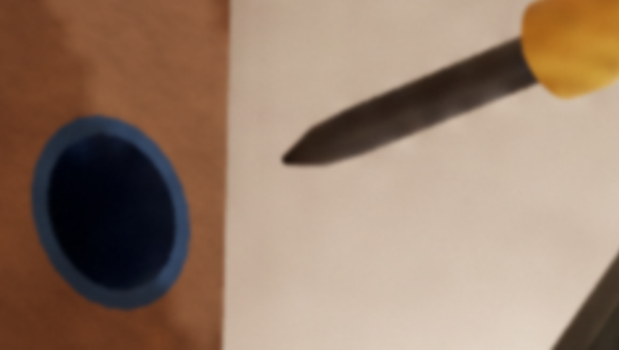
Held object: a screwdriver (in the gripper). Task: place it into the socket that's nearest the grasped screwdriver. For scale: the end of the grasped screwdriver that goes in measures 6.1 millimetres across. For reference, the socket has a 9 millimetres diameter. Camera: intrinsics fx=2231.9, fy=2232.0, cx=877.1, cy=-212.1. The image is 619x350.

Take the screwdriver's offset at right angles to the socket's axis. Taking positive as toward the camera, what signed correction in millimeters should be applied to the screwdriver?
+12 mm
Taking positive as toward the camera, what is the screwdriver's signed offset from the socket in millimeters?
-12 mm
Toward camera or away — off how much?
12 mm away from the camera.
